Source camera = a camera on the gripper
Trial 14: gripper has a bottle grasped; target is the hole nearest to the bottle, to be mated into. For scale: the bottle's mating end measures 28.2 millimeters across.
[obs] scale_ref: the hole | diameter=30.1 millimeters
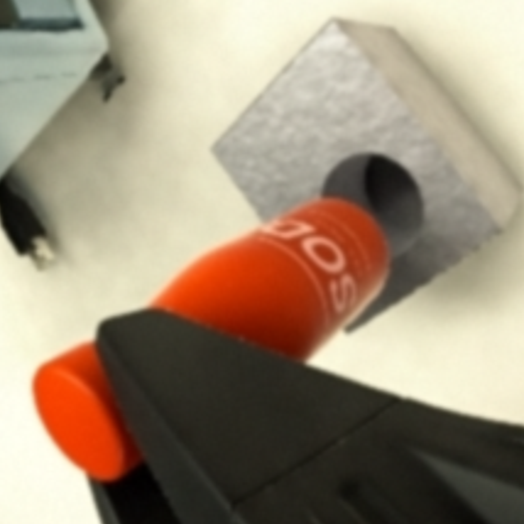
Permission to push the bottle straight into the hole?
No. Move the bottle 6.4 mm toward the top of the picture. Then push it straight in.
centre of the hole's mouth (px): (370, 207)
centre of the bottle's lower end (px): (338, 253)
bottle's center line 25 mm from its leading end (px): (285, 290)
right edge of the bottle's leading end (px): (391, 263)
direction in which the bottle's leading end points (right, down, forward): [0.53, -0.20, 0.82]
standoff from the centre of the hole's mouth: 20.3 mm
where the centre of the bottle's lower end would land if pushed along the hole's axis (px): (369, 230)
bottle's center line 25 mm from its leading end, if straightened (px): (286, 289)
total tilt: 1 degree
